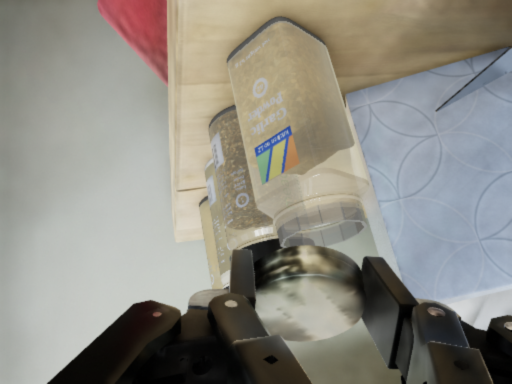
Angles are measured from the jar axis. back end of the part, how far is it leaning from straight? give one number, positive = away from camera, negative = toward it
-26.7°
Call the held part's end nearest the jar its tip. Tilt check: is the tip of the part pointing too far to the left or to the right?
right
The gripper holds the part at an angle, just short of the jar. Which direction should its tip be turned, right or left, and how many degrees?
Left, 4.9 degrees
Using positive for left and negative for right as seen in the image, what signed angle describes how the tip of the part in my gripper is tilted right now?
-4.9°
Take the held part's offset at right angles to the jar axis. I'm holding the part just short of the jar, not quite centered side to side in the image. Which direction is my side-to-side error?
Leftward.
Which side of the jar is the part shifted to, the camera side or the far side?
The camera side, 22.8 mm.
